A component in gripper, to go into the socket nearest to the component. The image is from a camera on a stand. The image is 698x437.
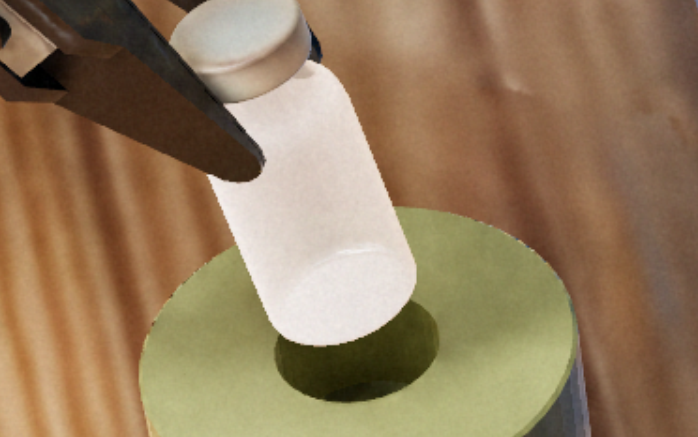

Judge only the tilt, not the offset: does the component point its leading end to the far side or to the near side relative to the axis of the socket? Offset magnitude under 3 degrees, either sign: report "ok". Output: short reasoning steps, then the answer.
If it were straight, the component would be seen about 50° from end-on
It's seen about 54° from end-on
Its rear end leans 54 - 50 = 4° to the far side, so its leading end points to the near side
Final answer: Near side
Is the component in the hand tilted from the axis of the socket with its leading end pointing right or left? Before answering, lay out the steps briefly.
Leading end at [345, 298]
50 mm back along its center line: [236, 36]
If it were straight, that would be at [301, 32]
The difference has a component of 64.3 px left
At about 7.08 px/mm, that's 64.3 / 7.08 = 9.1 mm
Its rear end leans asin(9.1 / 50) = 10° that way, so its leading end points right
Final answer: Right
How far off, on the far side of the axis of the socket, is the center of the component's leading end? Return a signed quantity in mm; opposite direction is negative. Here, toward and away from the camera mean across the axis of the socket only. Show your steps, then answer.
Leading end at [345, 298], socket at [356, 346]
Gap along the axis ≈ 5.6 mm
Pushed straight in, it lands at [350, 327]
Its miss has a component of 19.6 px to the far side
Scale that way ≈ 4.4 px/mm
Offset = 19.6 / 4.4 = 4.5 mm
Final answer: 4.5
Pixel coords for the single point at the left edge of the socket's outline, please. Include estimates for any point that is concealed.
[274, 359]
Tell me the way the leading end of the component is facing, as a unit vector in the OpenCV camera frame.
[0.31, 0.76, 0.57]
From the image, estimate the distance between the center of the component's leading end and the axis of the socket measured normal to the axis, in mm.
4.5 mm
